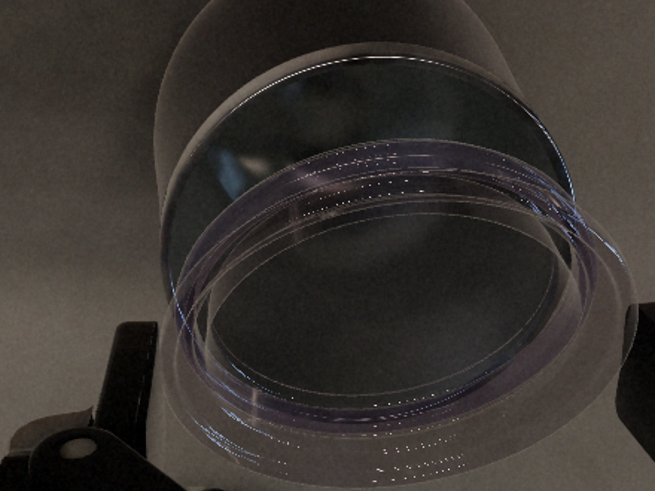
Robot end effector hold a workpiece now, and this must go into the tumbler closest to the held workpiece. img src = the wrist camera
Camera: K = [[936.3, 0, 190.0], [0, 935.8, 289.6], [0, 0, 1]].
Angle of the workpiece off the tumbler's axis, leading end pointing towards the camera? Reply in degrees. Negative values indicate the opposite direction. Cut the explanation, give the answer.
18
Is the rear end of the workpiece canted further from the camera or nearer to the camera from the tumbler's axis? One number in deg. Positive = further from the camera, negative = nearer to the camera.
18
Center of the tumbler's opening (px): (365, 259)
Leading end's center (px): (377, 291)
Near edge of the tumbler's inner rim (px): (311, 75)
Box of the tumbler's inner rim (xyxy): [169, 64, 566, 417]
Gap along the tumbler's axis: 12.4 mm
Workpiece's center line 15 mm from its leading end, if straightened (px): (390, 335)
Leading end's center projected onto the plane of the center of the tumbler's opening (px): (367, 259)
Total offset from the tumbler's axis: 0.5 mm
